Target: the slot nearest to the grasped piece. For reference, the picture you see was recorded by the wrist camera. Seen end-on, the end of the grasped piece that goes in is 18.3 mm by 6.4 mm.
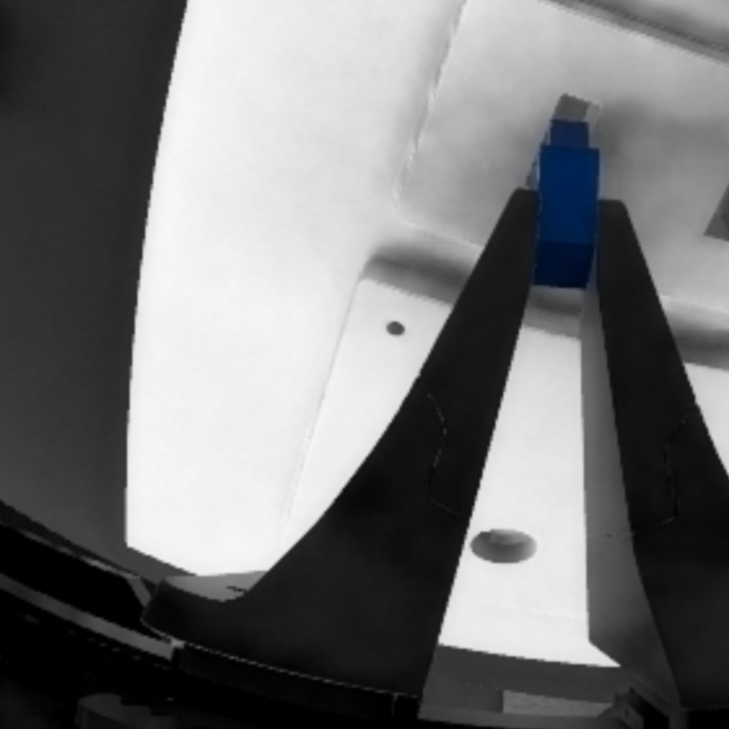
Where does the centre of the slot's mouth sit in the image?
[562, 147]

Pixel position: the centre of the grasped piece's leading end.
[564, 163]

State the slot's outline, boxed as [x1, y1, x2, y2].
[524, 93, 602, 198]

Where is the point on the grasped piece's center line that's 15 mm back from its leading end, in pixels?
[562, 218]

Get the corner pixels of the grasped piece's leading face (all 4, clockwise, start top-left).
[550, 118], [588, 122], [576, 204], [541, 201]

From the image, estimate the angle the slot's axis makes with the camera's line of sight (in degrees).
25.2 degrees

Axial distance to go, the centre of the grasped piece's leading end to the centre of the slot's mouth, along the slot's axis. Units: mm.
2.5 mm

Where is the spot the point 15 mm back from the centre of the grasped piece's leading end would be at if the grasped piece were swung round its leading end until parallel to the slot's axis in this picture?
[568, 205]

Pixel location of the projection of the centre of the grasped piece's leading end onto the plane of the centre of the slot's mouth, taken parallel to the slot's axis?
[563, 157]

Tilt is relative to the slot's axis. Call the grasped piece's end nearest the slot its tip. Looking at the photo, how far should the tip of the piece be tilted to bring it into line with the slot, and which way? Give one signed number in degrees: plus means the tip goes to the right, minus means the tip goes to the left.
-4.4°

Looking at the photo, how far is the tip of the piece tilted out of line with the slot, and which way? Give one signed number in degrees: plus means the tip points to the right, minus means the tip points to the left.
4.4°

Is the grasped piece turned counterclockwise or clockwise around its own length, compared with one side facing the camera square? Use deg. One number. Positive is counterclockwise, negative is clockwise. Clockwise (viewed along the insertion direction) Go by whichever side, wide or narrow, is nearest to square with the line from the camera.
-4.8

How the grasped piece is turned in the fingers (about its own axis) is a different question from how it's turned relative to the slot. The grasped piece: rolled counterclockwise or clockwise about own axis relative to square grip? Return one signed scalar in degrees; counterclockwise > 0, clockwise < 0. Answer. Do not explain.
1.9

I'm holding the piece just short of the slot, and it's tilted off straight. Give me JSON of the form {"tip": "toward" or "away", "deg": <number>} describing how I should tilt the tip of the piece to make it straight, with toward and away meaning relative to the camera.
{"tip": "away", "deg": 9.3}

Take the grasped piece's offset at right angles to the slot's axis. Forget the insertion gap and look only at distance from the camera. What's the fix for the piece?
Move it toward the camera.

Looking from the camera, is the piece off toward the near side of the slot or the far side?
Far side

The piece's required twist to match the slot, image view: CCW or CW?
CW

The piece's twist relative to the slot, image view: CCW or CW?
CCW
